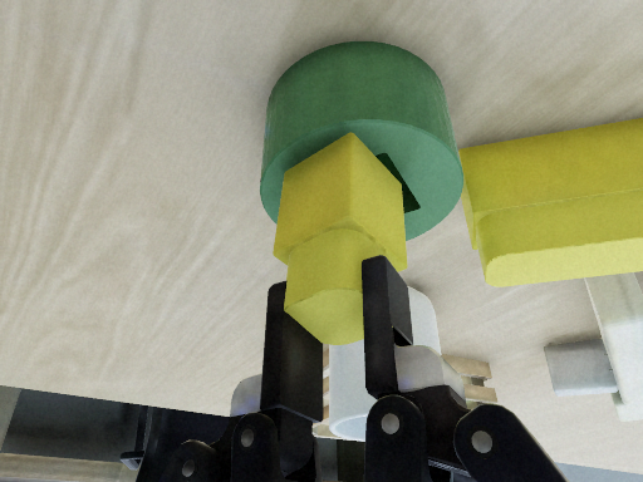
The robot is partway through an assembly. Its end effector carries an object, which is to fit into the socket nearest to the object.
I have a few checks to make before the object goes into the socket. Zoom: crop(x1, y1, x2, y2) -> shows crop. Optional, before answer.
crop(160, 40, 540, 420)
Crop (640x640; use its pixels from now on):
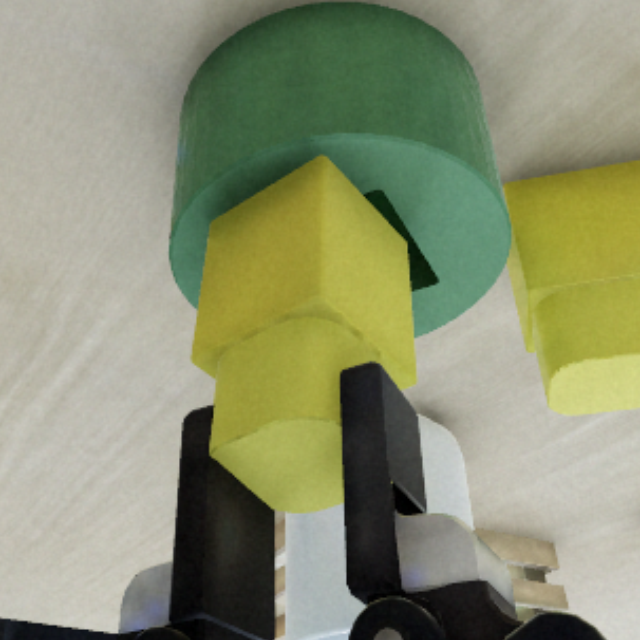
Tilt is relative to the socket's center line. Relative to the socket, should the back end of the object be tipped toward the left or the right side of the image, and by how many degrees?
Toward the right side, 2.9 degrees
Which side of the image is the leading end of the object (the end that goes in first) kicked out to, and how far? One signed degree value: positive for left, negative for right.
-2.9°
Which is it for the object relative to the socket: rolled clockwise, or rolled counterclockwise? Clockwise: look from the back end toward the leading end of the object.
Counterclockwise
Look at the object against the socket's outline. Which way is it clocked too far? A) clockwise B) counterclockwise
B
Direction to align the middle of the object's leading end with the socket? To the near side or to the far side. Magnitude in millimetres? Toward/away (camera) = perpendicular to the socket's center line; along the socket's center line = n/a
Far side, 13.8 mm
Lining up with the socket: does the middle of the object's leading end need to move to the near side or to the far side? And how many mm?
Far side, 13.8 mm
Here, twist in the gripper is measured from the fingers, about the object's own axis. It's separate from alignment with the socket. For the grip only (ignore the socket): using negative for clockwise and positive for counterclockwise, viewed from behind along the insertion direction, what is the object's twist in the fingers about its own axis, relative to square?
11.0°
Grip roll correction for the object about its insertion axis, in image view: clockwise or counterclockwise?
clockwise
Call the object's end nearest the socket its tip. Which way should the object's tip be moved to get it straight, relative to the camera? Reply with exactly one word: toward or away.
toward
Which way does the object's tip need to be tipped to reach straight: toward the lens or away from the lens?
Toward the lens, by 5.7°.
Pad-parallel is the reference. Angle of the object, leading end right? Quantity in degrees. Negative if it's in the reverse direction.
-0.1
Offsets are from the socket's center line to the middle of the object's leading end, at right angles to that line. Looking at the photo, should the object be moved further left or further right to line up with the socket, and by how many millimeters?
Further right, 6.2 mm
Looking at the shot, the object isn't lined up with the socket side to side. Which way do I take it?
Right
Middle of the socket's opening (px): (338, 264)
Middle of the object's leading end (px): (309, 233)
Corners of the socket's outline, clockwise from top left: (229, 244), (381, 187), (440, 282), (304, 325)
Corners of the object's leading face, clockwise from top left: (207, 222), (323, 151), (409, 243), (297, 300)
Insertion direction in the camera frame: [-0.01, -0.83, 0.55]
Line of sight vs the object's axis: 43.4°
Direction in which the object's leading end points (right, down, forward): [0.05, -0.77, 0.63]
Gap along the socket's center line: 2.0 mm
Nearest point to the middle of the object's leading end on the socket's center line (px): (338, 271)
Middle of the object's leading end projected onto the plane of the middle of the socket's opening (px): (308, 226)
